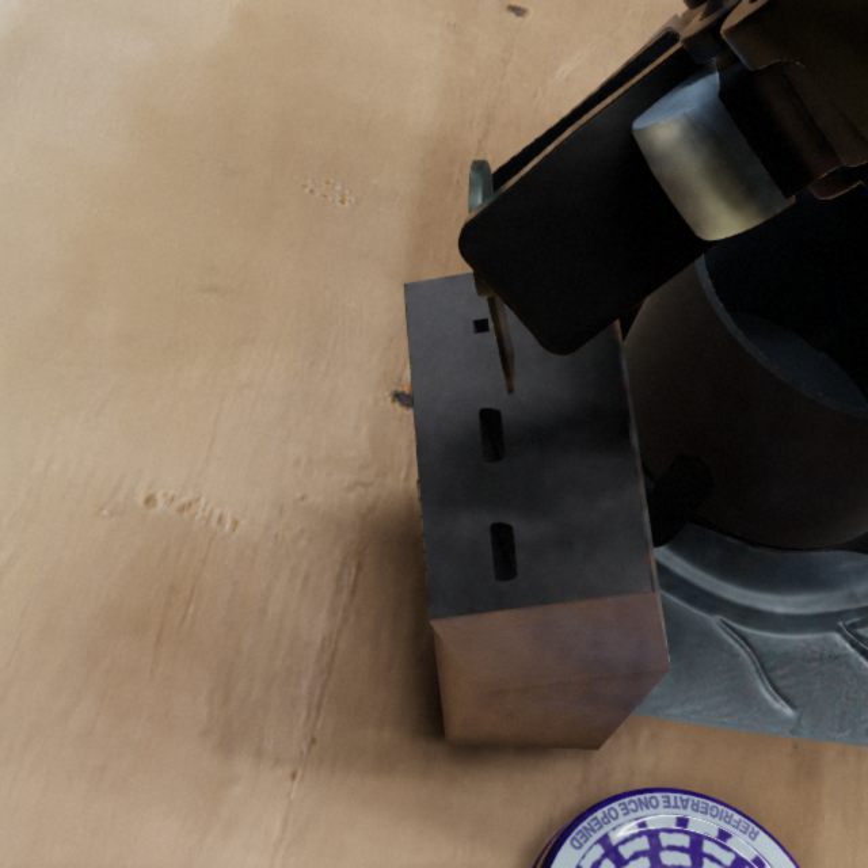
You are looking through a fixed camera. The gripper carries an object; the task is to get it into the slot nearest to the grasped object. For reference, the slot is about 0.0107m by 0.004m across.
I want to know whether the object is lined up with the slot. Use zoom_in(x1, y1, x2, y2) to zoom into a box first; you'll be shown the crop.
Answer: zoom_in(440, 220, 730, 510)
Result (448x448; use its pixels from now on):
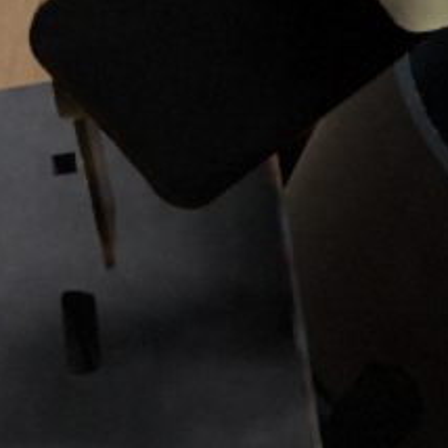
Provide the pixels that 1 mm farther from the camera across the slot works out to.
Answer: 8.0
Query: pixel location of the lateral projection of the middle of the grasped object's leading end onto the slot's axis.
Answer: (51, 258)
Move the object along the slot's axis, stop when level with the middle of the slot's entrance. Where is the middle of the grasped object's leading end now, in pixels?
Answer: (137, 314)
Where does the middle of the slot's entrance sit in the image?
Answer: (81, 331)
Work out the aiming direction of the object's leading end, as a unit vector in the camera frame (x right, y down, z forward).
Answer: [0.13, 0.40, 0.91]
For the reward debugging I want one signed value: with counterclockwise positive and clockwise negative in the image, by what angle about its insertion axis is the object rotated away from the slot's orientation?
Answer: -6°
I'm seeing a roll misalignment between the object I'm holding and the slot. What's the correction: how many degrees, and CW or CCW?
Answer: 6° CCW
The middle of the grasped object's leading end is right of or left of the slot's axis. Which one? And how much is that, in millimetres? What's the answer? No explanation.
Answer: Right, 7 mm
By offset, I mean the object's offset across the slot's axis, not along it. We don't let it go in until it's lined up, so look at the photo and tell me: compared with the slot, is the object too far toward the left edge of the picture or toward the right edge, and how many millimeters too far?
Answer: Toward the right edge, 7 mm
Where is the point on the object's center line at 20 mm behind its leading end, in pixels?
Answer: (94, 149)
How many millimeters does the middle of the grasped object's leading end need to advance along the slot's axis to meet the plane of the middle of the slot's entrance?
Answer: 20 mm
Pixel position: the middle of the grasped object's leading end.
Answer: (111, 239)
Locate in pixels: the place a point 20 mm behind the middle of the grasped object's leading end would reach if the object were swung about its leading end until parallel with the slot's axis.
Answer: (80, 151)
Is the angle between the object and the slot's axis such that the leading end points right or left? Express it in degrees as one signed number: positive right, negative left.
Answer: -4
